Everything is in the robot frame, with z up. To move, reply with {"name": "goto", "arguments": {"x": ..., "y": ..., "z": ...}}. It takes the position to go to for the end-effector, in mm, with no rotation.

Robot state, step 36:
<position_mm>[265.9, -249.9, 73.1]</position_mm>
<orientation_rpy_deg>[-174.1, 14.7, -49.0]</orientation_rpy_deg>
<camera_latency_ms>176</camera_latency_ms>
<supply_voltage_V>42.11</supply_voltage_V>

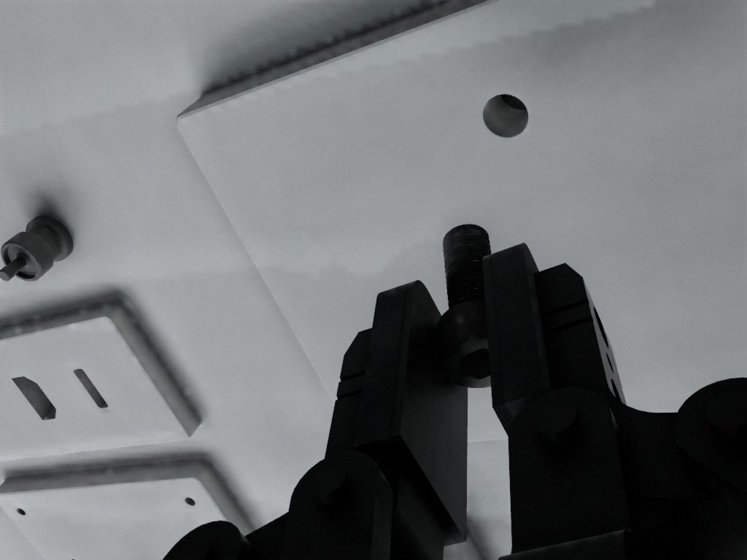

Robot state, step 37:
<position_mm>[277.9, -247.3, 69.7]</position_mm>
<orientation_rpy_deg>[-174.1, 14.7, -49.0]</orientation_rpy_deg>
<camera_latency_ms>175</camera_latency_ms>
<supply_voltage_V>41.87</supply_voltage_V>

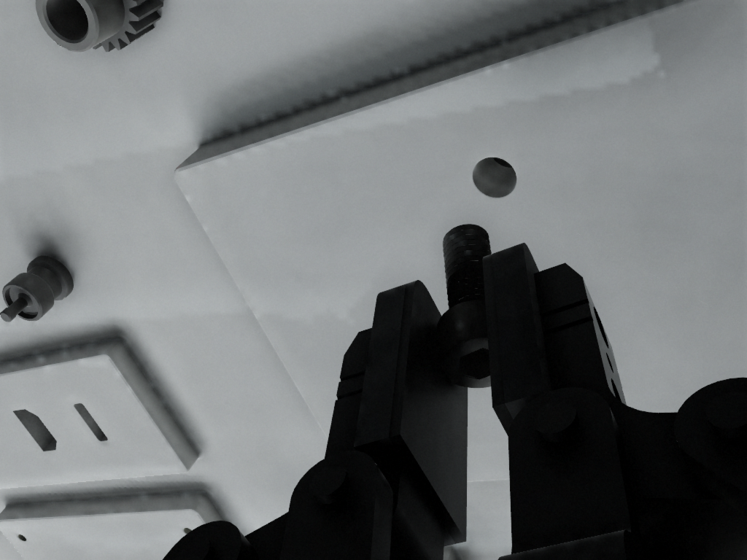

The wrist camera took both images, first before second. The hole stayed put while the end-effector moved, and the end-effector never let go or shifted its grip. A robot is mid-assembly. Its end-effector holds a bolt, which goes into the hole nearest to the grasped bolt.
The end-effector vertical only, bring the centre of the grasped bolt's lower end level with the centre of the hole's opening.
{"name": "goto", "arguments": {"x": 277.9, "y": -247.3, "z": 42.2}}

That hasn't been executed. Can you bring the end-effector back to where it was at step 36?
{"name": "goto", "arguments": {"x": 265.9, "y": -249.9, "z": 73.1}}

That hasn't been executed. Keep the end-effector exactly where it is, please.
{"name": "goto", "arguments": {"x": 277.9, "y": -247.3, "z": 69.7}}
